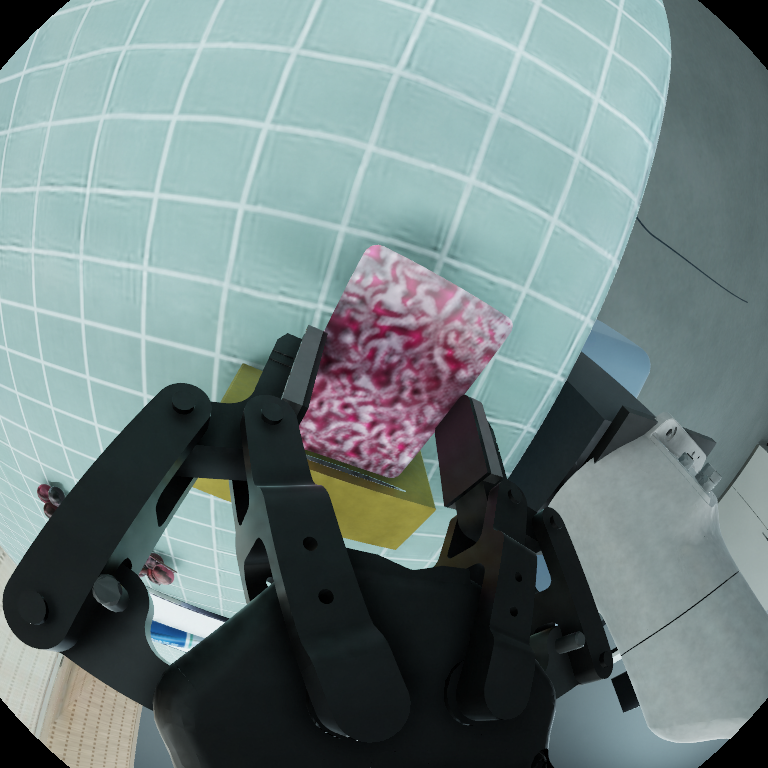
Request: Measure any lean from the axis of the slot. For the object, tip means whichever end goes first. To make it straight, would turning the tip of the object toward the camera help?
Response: Yes
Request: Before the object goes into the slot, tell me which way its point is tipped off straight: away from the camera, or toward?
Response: Away
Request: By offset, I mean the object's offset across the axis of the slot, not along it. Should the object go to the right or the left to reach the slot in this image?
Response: The right
